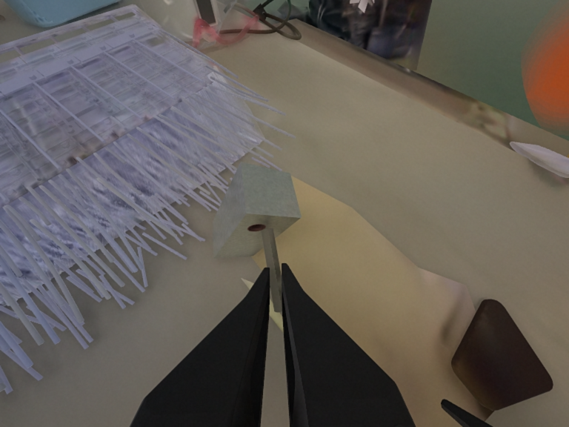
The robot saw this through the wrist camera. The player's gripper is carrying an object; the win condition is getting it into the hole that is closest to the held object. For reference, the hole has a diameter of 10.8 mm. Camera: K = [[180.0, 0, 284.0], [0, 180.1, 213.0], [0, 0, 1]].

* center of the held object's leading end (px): (266,229)
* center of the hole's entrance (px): (256,228)
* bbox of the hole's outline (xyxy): [248, 224, 264, 231]
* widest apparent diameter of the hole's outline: 17 px
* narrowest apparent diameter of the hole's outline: 6 px
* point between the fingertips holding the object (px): (275,273)
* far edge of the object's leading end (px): (266,229)
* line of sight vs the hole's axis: 67 degrees
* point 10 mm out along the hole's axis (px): (258,242)
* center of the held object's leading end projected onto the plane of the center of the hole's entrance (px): (266,224)
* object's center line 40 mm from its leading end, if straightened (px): (277,296)
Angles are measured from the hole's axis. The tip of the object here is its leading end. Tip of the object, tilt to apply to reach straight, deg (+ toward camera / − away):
-18°
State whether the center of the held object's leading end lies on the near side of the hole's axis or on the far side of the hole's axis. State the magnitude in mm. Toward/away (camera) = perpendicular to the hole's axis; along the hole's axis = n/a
near side, 2.7 mm
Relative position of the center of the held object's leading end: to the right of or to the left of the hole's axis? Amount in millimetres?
right, 6.5 mm
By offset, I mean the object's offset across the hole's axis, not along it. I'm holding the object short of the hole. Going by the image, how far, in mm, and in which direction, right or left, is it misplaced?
6.5 mm, right
